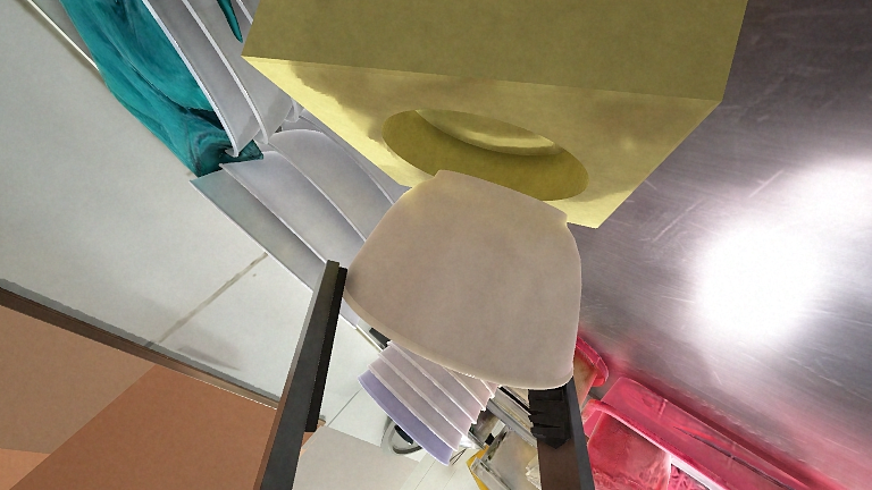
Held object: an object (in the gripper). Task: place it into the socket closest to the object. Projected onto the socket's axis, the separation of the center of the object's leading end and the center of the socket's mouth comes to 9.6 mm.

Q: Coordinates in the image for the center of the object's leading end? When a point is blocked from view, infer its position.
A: [500, 193]
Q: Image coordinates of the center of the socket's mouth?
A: [479, 165]
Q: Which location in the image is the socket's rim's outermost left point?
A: [384, 140]
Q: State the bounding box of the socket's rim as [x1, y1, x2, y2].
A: [381, 109, 589, 200]
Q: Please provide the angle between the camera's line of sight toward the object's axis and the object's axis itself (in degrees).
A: 85
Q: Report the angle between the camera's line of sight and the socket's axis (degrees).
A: 71
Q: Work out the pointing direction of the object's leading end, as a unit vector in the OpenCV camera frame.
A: [0.34, -0.93, -0.12]
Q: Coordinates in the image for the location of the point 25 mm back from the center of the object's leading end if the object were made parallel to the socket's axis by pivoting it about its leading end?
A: [482, 257]
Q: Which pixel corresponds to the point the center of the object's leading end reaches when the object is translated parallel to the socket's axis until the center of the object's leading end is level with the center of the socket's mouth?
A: [507, 169]
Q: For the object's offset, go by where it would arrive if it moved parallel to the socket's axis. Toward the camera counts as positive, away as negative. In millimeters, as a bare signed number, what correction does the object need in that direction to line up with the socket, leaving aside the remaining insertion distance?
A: -4
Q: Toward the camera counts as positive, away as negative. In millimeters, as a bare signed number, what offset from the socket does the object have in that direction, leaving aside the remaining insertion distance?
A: 4
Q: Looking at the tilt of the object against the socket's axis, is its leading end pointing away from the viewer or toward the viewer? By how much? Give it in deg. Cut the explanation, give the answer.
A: 10 degrees toward
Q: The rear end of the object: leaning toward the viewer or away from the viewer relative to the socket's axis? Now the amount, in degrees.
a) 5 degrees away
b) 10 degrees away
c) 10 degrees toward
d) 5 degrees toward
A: b
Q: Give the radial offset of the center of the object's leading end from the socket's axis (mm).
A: 12
